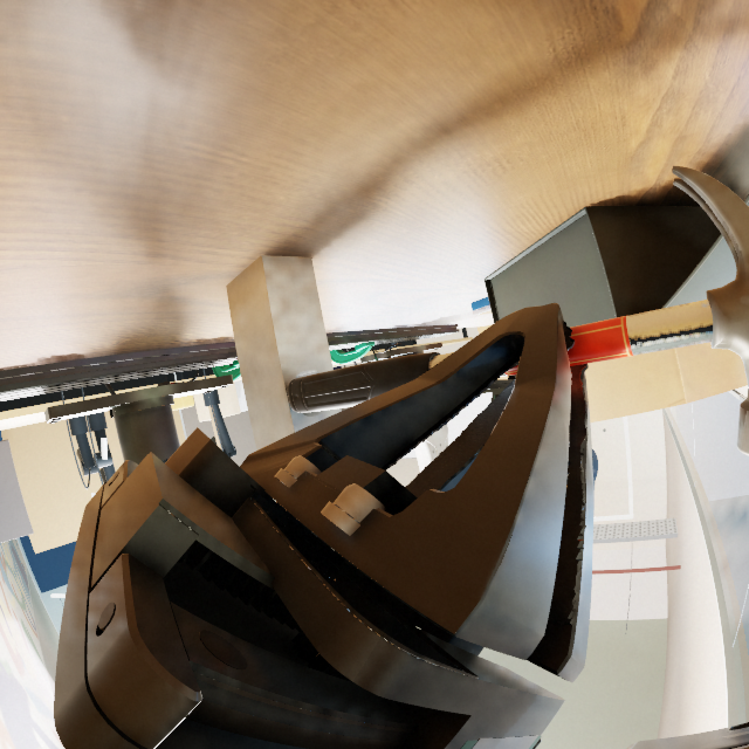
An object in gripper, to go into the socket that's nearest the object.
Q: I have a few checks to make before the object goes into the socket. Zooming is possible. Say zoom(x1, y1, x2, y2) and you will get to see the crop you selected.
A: zoom(230, 310, 390, 470)
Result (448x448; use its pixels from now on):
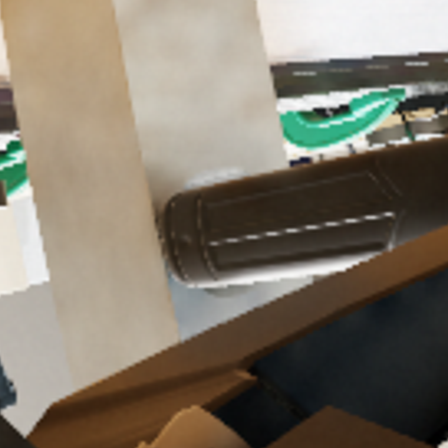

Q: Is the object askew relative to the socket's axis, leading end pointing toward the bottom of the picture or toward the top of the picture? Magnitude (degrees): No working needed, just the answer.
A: 0°

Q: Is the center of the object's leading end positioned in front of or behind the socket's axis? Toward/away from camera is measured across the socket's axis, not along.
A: In front

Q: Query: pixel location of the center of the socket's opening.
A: (228,231)

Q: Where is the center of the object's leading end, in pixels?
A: (184,240)

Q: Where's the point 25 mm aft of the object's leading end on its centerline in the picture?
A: (274,224)

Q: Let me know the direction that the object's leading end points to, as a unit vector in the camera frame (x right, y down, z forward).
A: [-0.69, 0.14, 0.71]

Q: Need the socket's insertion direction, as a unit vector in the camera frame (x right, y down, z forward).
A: [-0.67, 0.14, 0.73]

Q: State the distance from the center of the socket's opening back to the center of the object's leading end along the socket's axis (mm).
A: 0.1

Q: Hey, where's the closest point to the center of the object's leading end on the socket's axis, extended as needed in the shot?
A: (228,231)

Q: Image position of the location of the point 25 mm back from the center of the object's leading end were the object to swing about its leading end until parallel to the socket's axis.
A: (272,224)
